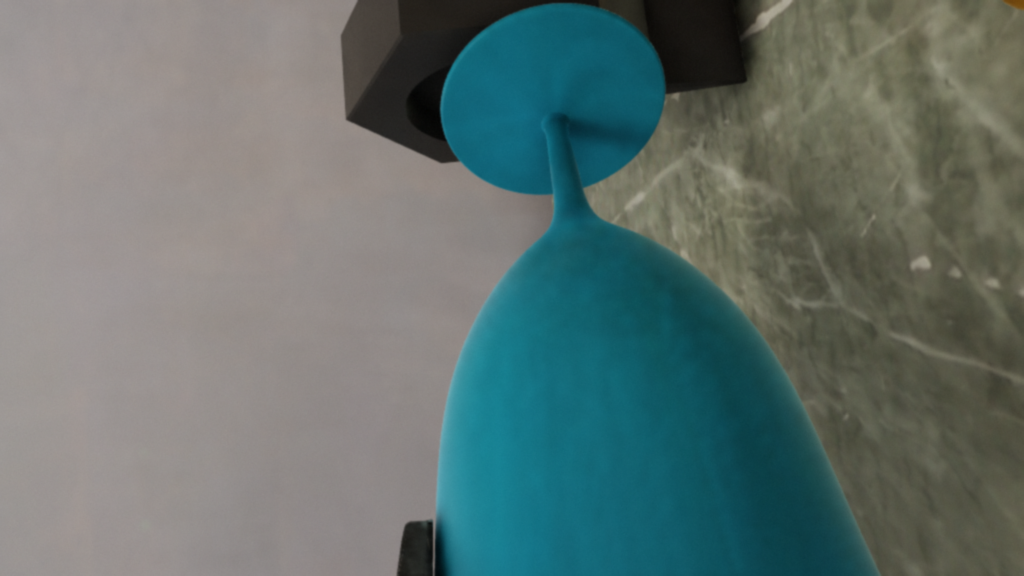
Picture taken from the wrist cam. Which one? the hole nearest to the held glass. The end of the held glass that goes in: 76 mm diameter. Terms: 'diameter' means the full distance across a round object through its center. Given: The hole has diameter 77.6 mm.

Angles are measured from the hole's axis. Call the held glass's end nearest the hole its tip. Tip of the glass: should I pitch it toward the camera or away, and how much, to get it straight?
Toward, 27°
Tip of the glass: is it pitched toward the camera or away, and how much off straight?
Away, 27°
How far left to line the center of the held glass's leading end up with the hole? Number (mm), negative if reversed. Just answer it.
+18
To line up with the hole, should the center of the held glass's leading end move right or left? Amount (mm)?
Left, 18 mm
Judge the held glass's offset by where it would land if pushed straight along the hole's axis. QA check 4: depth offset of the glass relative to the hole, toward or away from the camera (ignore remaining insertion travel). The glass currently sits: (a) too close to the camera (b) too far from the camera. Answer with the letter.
a
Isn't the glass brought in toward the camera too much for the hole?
Yes
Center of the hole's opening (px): (503, 105)
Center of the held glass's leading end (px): (552, 109)
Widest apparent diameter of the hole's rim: 196 px
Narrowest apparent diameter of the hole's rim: 91 px
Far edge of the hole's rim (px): (511, 144)
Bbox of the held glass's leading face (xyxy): [440, 1, 664, 191]
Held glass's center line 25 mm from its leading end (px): (562, 158)
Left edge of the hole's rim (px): (408, 118)
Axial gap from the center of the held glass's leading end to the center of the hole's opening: 20 mm
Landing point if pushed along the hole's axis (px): (546, 56)
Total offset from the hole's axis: 37 mm
